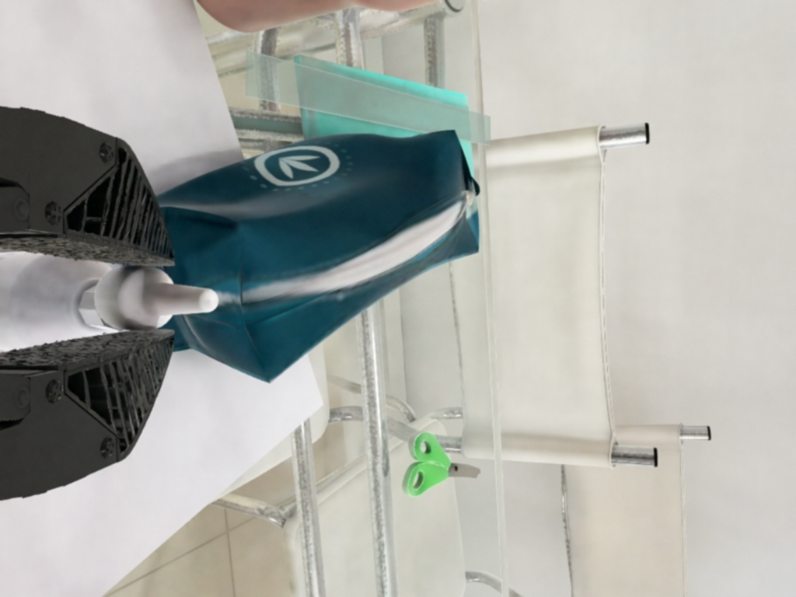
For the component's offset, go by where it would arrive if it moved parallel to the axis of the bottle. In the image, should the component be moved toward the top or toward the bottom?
Bottom

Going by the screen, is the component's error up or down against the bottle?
The error is up on the screen.

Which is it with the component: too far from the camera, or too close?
Too close to the camera, 2.9 mm.
